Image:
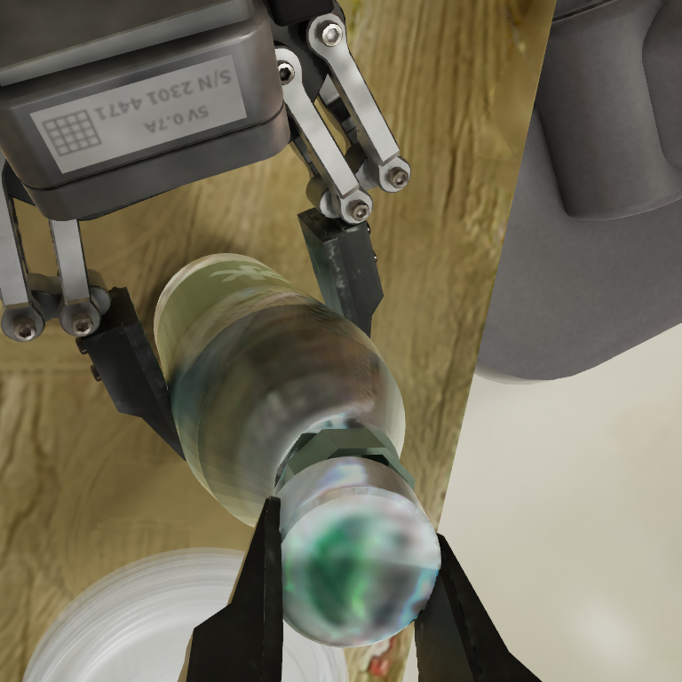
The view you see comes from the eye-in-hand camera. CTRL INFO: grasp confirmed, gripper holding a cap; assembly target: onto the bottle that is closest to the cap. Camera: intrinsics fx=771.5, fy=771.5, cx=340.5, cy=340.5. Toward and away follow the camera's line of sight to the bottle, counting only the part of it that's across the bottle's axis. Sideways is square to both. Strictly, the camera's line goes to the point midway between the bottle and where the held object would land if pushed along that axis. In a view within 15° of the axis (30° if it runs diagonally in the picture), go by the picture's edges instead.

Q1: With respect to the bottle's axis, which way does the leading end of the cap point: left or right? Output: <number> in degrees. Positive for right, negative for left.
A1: 7

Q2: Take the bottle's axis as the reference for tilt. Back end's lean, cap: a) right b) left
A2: b

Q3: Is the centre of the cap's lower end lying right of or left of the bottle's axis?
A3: Left

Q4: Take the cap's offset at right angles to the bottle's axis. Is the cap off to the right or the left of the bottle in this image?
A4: The left

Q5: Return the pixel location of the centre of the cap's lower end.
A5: (344,531)

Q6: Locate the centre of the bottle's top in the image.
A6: (356,505)

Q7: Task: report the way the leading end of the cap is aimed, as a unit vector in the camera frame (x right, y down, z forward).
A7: [-0.15, -0.25, 0.96]

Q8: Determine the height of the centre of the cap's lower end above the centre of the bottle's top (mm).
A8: 5.5

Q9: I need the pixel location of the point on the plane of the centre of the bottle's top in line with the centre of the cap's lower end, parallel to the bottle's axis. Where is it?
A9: (335,518)
